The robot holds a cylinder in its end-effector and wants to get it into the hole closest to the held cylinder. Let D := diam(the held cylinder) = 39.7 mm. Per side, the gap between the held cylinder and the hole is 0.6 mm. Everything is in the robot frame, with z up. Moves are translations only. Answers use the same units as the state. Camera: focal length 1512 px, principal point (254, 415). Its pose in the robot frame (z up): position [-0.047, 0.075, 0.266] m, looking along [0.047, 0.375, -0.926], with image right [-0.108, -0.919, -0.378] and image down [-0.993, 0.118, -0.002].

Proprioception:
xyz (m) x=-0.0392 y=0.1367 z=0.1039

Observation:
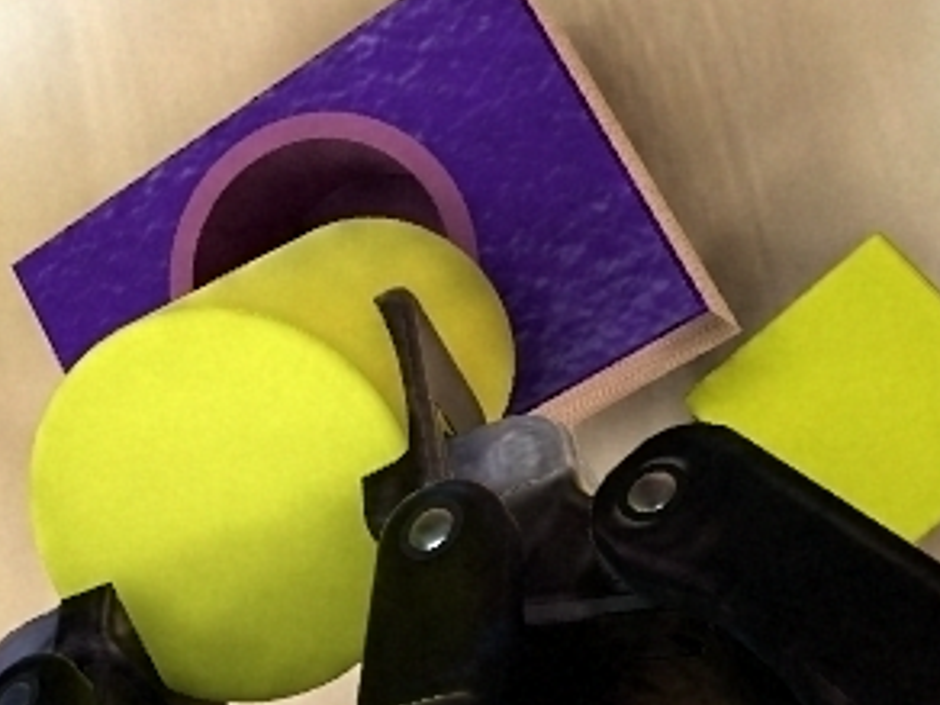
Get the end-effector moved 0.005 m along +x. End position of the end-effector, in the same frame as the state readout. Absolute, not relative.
x=-0.0342 y=0.1367 z=0.1039
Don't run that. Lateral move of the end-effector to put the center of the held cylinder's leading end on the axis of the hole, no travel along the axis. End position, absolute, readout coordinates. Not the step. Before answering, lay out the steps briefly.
Now at x=-0.0392 y=0.1367 z=0.1039
Move by x=0.0136 y=0.0093 z=0.0000
x: -0.0392 + 0.0136 = -0.0256
y: 0.1367 + 0.0093 = 0.1460
z: 0.1039 + 0.0000 = 0.1039
So: x=-0.0256 y=0.1460 z=0.1039
